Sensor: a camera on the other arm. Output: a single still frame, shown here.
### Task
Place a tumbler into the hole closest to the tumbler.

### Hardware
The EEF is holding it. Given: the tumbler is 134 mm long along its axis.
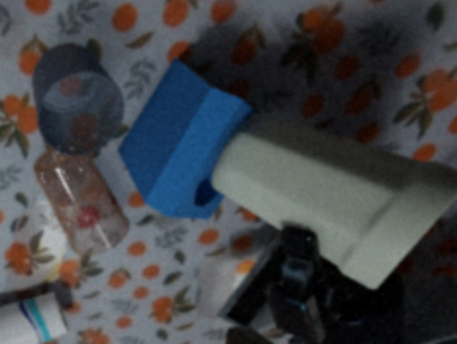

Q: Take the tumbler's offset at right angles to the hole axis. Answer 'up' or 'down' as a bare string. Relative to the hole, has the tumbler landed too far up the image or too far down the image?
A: up

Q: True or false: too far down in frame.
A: False

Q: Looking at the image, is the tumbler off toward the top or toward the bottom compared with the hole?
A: It's off toward the top of the image.
